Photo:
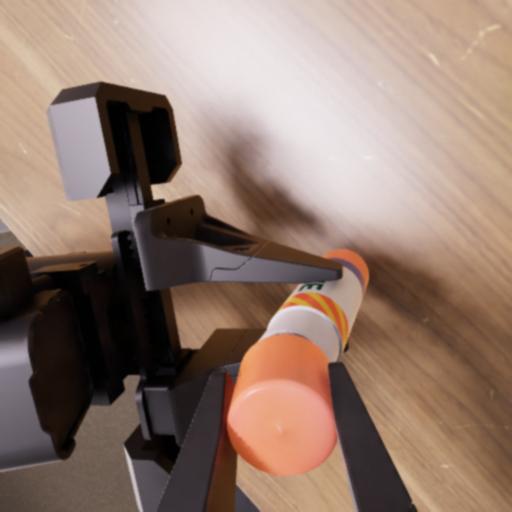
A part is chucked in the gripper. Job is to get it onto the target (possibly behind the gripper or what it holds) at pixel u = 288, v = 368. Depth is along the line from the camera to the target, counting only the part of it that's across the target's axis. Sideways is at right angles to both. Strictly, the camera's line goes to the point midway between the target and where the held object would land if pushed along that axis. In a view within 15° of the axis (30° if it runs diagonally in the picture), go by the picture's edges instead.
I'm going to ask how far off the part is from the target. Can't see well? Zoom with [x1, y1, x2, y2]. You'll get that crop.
[190, 300, 370, 480]
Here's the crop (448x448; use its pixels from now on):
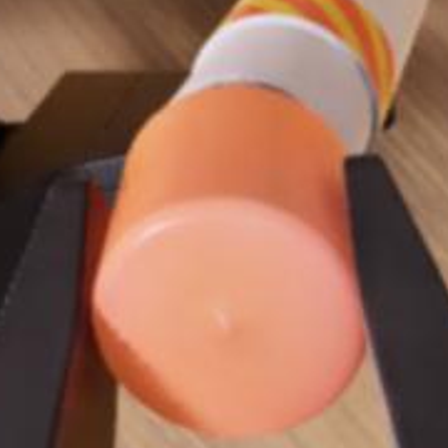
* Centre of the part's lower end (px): (238, 190)
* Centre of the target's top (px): (245, 169)
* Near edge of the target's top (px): (288, 91)
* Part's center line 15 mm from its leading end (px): (232, 266)
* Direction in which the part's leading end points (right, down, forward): [0.10, -0.26, 0.96]
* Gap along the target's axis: 4.8 mm
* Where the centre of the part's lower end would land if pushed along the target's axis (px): (249, 170)
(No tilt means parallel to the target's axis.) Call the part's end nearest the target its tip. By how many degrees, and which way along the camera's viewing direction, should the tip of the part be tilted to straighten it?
7° toward the camera
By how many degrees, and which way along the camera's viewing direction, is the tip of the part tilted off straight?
7° away from the camera
